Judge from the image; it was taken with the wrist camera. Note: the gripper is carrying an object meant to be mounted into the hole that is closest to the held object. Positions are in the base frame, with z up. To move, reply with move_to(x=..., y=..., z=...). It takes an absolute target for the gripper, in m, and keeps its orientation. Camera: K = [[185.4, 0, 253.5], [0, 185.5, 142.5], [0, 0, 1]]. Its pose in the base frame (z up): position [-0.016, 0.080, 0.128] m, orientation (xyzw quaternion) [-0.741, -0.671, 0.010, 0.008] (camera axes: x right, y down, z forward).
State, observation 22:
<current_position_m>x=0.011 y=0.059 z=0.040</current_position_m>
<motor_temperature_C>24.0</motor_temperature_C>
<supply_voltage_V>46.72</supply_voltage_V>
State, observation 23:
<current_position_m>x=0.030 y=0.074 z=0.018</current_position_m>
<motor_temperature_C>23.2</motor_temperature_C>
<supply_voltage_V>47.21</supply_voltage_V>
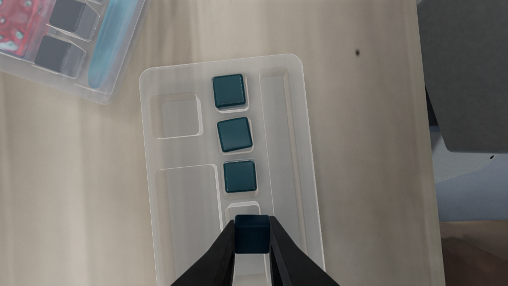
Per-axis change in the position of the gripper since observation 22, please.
x=0.019 y=0.015 z=-0.022
